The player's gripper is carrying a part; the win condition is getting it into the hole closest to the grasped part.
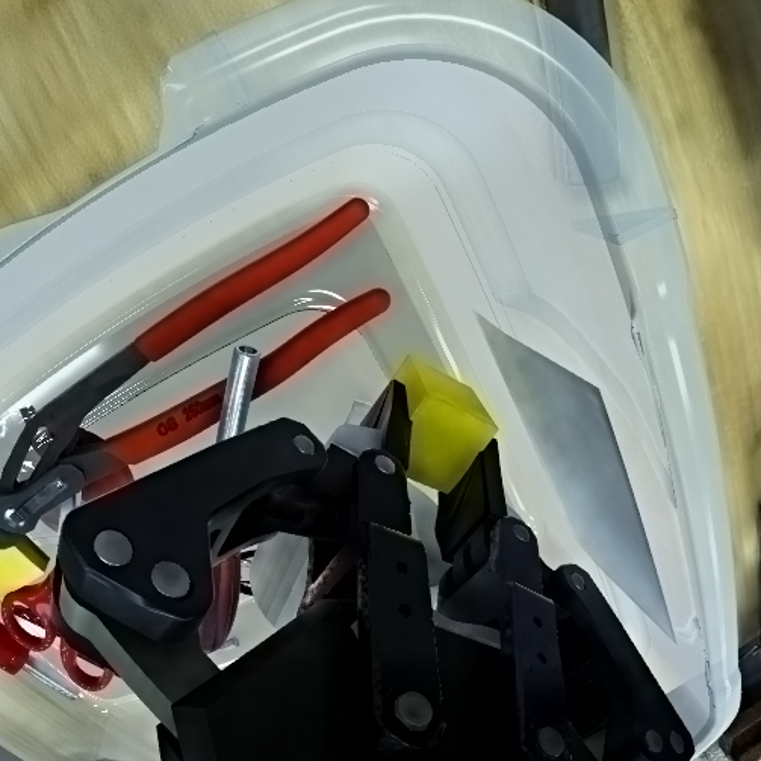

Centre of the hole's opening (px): (377, 514)
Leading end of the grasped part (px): (405, 456)
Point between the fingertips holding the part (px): (425, 434)
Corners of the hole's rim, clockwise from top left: (337, 476), (411, 502), (421, 555), (337, 529)
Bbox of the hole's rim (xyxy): [337, 476, 421, 555]
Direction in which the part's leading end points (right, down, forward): [-0.57, 0.79, 0.22]
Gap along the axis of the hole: 18 mm
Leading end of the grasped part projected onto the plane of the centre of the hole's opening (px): (380, 501)

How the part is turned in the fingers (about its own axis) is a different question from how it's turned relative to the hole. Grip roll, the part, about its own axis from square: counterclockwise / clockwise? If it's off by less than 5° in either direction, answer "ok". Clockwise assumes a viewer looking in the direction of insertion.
Counterclockwise

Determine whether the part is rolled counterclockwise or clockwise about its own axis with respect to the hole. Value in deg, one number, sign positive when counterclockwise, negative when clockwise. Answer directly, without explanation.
7

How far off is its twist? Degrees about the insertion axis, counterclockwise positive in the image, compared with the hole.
+7

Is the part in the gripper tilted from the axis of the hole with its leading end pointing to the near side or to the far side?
Near side

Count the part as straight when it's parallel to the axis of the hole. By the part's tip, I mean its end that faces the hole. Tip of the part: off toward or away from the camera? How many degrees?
Toward, 3°

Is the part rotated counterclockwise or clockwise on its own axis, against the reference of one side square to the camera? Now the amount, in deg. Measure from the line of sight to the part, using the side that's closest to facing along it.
Counterclockwise, 29°

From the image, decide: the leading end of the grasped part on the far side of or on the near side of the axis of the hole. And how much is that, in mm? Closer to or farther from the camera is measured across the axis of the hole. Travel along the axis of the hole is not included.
Far side, 8 mm

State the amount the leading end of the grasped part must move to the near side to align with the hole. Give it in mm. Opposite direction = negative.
8
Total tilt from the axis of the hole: 7°
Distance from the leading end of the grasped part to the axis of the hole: 8 mm
